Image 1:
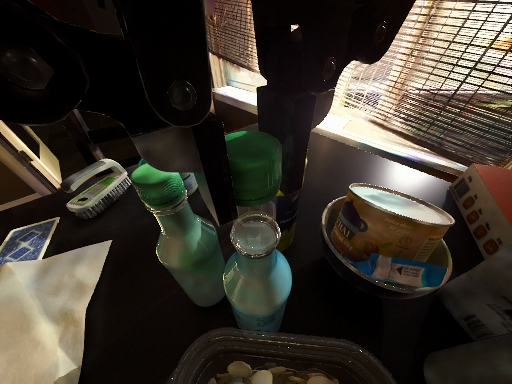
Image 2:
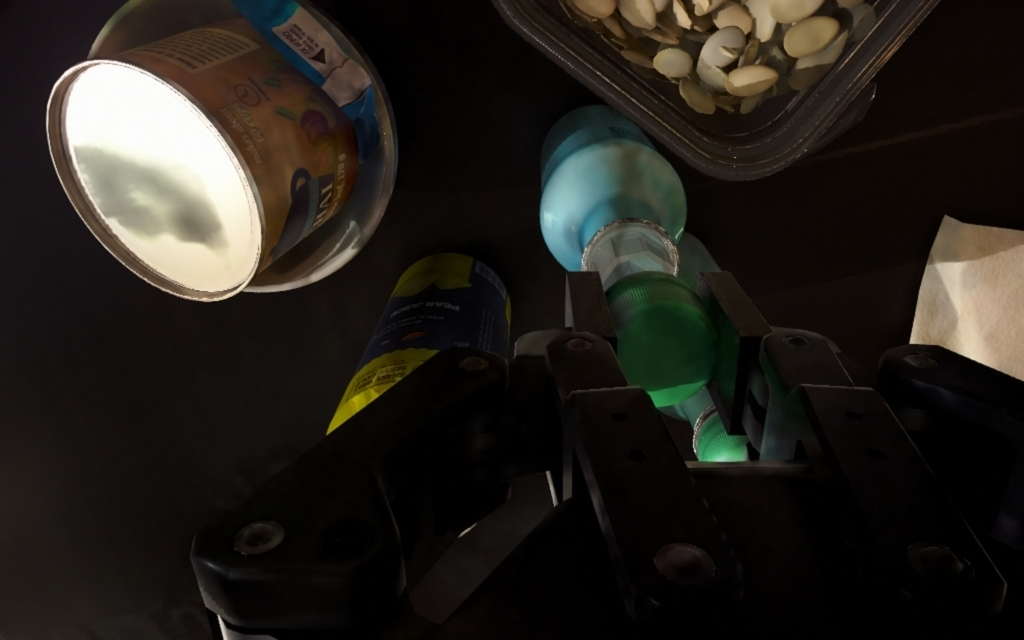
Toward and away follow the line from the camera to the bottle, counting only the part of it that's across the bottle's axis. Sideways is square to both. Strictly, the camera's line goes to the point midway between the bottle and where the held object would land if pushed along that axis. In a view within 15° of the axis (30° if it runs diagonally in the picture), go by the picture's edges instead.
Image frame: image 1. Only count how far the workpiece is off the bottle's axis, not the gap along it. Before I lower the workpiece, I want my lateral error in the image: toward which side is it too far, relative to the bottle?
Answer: The left.
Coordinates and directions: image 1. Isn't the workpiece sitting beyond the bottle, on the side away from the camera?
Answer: Yes
